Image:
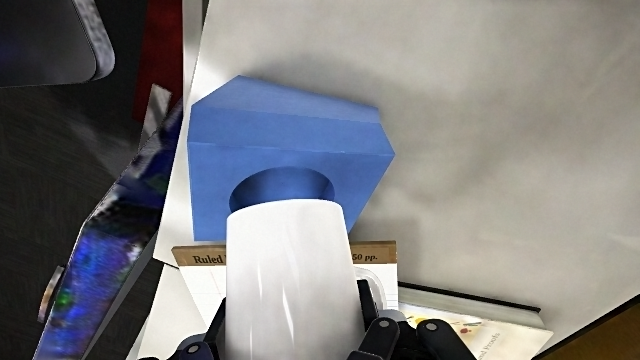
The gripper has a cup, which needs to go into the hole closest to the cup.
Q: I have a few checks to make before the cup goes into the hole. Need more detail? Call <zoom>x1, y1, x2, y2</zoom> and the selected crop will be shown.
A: <zoom>140, 10, 490, 360</zoom>
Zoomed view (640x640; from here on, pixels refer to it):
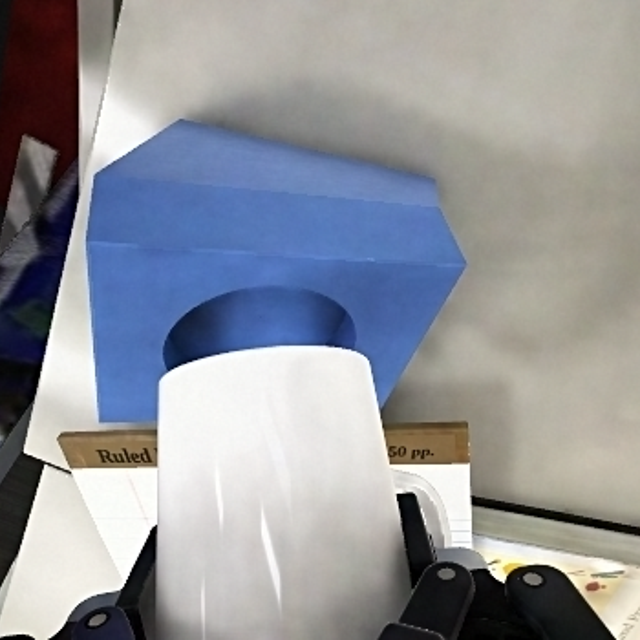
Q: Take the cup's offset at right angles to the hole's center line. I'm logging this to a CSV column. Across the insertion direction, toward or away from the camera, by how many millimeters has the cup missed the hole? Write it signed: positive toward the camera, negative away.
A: 16.0
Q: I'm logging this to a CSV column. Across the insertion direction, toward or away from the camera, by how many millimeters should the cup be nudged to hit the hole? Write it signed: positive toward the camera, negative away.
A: -16.0
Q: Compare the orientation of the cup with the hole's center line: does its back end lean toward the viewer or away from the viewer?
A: away
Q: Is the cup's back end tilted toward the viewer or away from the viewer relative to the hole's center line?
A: away
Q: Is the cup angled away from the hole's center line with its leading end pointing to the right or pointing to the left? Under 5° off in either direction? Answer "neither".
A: neither
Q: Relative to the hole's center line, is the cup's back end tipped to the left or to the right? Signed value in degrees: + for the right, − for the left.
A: -3
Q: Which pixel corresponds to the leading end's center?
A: (266, 374)
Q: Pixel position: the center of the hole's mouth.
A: (262, 351)
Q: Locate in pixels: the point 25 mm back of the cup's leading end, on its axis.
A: (273, 455)
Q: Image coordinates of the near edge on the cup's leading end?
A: (260, 346)
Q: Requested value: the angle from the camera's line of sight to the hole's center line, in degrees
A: 54
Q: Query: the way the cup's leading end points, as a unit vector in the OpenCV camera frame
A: [-0.13, -0.94, 0.32]
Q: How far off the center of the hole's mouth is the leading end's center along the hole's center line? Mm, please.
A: 21.1 mm
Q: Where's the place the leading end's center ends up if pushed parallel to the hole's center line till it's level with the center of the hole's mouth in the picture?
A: (259, 323)
